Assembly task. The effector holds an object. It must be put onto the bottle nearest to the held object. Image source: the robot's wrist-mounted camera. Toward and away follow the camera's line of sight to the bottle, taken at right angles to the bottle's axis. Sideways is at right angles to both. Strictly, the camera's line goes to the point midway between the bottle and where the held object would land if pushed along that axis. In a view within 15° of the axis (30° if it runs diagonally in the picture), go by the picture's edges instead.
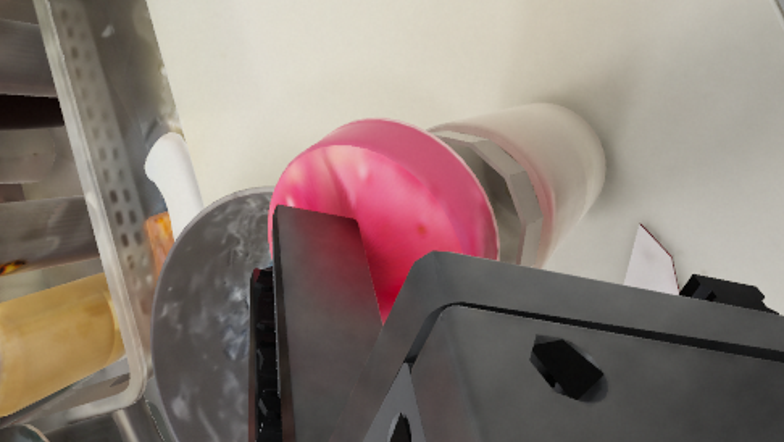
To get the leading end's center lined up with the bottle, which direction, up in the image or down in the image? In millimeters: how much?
down, 3.4 mm

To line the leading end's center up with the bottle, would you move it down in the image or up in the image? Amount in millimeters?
down, 3.4 mm

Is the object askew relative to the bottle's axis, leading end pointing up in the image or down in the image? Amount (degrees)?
up, 10 deg

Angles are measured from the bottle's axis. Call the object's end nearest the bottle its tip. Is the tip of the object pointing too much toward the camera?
Yes
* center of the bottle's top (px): [434, 225]
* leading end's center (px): [391, 227]
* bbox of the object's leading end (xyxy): [300, 117, 500, 335]
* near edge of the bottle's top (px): [518, 195]
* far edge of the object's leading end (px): [312, 254]
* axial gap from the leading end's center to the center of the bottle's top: 26.9 mm
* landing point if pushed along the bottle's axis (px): [431, 214]
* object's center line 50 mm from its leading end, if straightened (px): [287, 263]
